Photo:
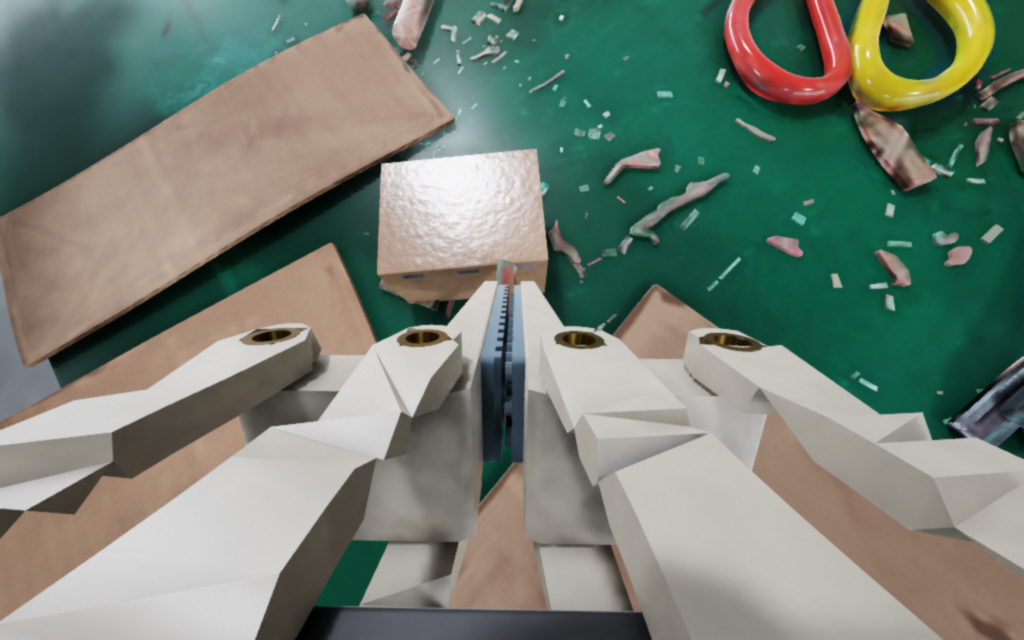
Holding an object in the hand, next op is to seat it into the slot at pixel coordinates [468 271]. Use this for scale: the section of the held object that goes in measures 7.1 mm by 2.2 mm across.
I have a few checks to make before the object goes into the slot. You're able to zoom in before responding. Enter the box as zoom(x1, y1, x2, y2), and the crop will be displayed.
zoom(420, 190, 580, 350)
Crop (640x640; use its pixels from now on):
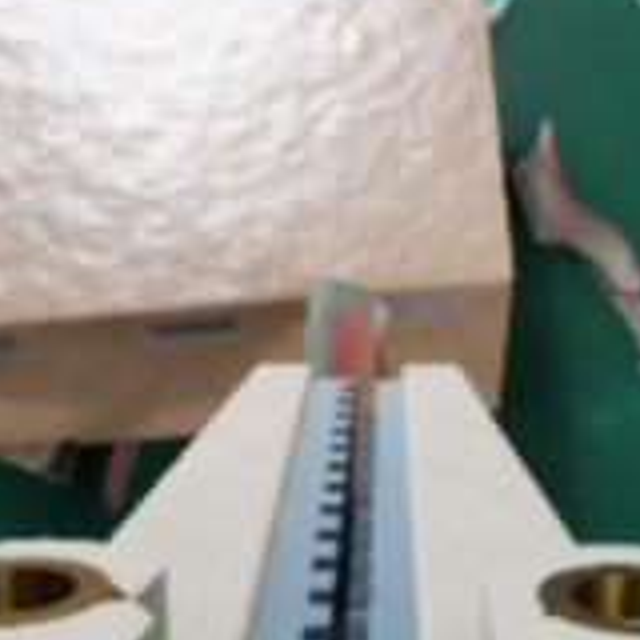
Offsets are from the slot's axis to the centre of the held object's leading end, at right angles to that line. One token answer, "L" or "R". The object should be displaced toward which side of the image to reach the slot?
L
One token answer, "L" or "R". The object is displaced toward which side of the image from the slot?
R
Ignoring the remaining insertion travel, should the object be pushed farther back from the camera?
Yes.
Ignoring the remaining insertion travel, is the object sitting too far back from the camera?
No.
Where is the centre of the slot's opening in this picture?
(192, 327)
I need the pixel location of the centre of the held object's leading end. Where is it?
(342, 281)
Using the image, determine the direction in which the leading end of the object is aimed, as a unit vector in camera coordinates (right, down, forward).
[-0.05, -0.97, 0.24]
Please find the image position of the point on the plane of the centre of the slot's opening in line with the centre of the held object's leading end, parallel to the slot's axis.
(341, 265)
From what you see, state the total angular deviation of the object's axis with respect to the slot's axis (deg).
1.9°
